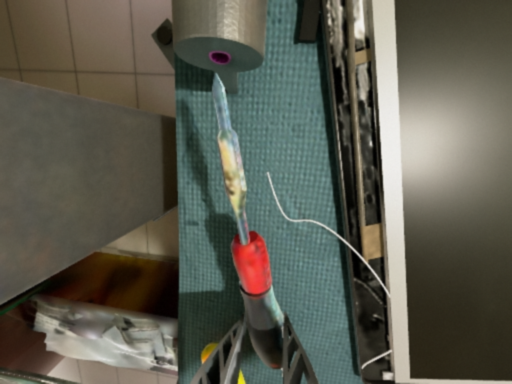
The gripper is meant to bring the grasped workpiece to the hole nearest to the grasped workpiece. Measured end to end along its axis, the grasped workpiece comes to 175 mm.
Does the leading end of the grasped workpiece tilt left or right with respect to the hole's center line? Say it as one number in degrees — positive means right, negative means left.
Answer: -15.6
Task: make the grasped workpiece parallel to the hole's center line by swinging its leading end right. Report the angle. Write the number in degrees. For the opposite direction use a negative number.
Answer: +15.6
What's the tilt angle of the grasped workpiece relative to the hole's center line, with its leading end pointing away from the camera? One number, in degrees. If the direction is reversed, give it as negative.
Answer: -5.5
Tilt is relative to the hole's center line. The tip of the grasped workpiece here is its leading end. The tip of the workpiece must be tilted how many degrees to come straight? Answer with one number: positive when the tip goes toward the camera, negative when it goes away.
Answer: -5.5°
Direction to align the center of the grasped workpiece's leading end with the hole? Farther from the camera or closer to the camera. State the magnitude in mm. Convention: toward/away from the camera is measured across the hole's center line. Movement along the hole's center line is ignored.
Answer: closer, 2 mm
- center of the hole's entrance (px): [220, 58]
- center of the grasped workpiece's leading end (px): [215, 73]
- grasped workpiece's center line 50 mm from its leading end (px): [244, 197]
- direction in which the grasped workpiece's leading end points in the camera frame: [-0.19, -0.91, -0.37]
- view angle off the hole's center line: 71.4°
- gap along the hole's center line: 4 mm
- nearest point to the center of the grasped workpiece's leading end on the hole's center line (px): [220, 72]
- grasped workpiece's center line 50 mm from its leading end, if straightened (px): [214, 204]
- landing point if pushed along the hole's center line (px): [215, 59]
